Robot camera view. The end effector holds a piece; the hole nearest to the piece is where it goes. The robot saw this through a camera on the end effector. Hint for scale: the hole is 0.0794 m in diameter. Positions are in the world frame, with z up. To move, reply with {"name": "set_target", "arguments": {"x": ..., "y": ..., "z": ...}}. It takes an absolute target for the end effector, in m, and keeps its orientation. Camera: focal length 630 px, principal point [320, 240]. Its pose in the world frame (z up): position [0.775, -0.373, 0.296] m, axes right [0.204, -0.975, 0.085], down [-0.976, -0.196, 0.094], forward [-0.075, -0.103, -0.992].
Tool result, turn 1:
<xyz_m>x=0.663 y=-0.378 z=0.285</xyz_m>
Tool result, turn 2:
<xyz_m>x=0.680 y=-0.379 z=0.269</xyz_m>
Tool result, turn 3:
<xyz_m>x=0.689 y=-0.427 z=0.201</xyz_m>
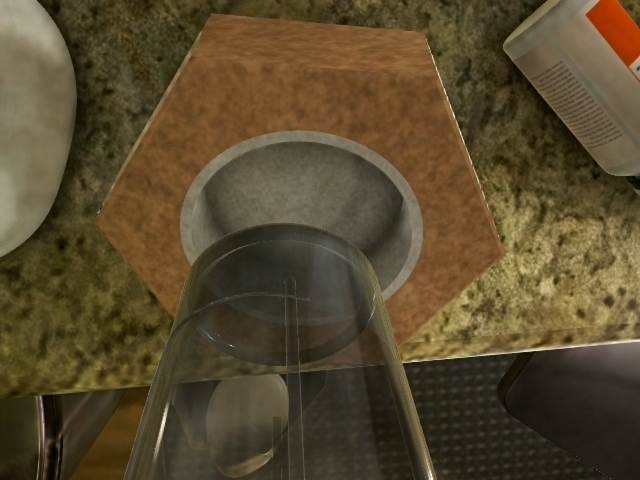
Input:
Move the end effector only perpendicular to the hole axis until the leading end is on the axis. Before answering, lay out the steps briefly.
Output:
Now at x=0.689 y=-0.427 z=0.201
Move by x=0.018 y=-0.003 z=0.011
x: 0.689 + 0.018 = 0.707
y: -0.427 - 0.003 = -0.430
z: 0.201 + 0.011 = 0.212
Answer: {"name": "set_target", "arguments": {"x": 0.707, "y": -0.430, "z": 0.212}}

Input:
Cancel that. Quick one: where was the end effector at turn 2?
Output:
x=0.680 y=-0.379 z=0.269

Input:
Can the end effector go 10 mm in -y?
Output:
{"name": "set_target", "arguments": {"x": 0.689, "y": -0.437, "z": 0.201}}
